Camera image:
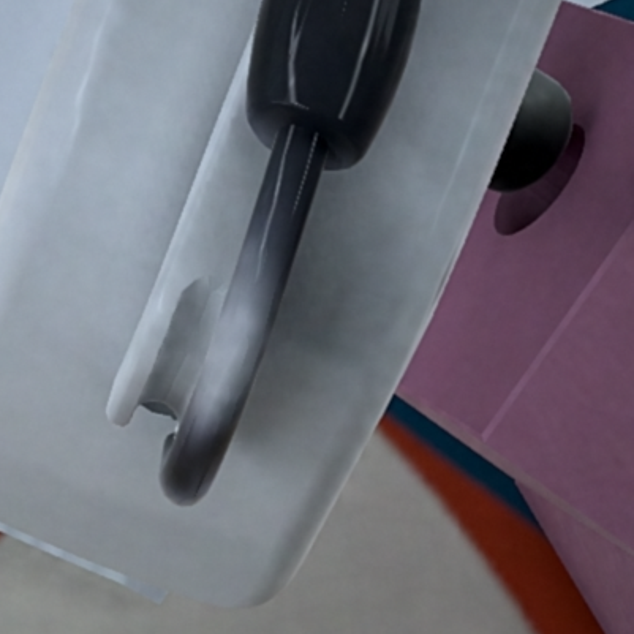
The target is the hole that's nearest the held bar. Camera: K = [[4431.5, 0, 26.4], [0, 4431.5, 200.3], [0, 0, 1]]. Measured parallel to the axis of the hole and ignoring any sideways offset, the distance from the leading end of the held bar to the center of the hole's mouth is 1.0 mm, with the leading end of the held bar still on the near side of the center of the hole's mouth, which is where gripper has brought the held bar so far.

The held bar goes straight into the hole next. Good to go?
Not yet. Swing the held bar's rear end 4° up in the image and 6° away from the camera, pivoting on its leading end. Move the held bar 3.3 mm down in the image. Then slide it straight in.
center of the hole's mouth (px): (539, 179)
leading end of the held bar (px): (550, 153)
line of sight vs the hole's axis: 69°
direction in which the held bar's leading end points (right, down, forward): [0.80, 0.48, 0.37]
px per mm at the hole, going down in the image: 8.3
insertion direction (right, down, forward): [0.78, 0.56, 0.28]
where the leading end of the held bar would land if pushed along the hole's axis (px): (556, 157)
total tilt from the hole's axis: 7°
